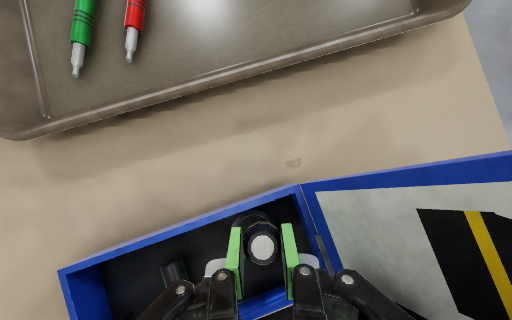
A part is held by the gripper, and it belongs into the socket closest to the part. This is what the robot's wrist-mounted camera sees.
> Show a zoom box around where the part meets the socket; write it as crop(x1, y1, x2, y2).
crop(200, 200, 310, 310)
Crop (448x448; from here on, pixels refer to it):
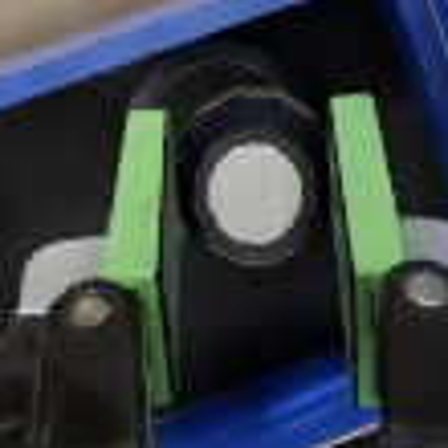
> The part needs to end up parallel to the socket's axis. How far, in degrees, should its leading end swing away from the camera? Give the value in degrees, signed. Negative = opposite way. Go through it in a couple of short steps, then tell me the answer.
Leading end at x=254, y=163
20 mm back along its center line: x=254, y=187
If it were straight, that would be at x=254, y=200
The difference has a component of 12.6 px toward the camera
At about 6.24 px/mm, that's 12.6 / 6.24 = 2.0 mm
Its rear end leans asin(2.0 / 20) = 6° that way, so its leading end points away from the camera
Final answer: -6
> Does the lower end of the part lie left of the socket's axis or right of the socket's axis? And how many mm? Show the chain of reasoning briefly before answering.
Leading end at x=254, y=163, socket at x=220, y=142
Gap along the axis ≈ 5.4 mm
Pushed straight in, it lands at x=255, y=154
Its miss has a component of 35.2 px right
Scale that way ≈ 5.17 px/mm
Offset = 35.2 / 5.17 = 6.8 mm
Final answer: right, 6.8 mm
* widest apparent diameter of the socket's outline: 167 px
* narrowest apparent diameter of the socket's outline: 161 px
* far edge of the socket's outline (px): x=213, y=227
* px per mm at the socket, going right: 5.2
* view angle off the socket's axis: 16 degrees
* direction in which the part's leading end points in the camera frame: [0.03, 0.17, 0.98]
